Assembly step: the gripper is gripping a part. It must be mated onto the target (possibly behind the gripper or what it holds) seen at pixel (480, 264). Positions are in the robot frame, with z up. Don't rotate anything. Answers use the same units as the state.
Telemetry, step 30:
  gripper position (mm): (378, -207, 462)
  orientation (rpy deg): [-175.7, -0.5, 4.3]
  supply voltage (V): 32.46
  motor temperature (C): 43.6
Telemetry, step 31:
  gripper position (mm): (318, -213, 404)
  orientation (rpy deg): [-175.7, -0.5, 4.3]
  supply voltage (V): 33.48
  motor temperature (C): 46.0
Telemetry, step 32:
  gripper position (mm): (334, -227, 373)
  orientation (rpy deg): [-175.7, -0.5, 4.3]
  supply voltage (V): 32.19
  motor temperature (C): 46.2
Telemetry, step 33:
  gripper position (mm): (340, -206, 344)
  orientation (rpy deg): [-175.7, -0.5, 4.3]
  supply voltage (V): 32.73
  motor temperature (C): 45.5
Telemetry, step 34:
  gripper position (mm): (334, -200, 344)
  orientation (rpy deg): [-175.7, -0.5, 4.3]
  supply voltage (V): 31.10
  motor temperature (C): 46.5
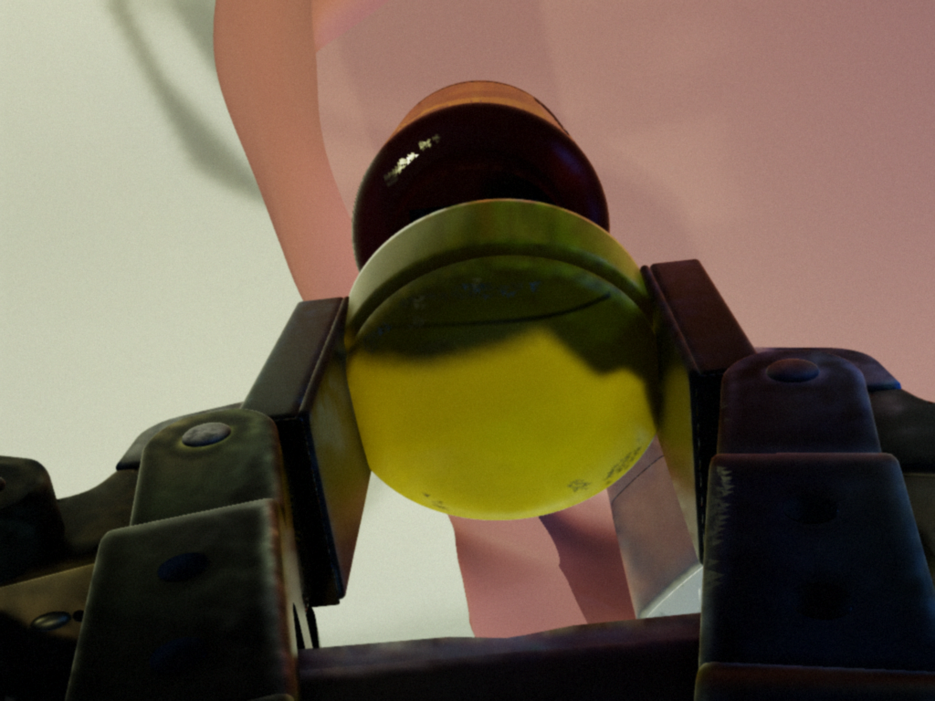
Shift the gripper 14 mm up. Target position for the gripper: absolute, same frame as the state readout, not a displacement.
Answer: (334, -200, 358)
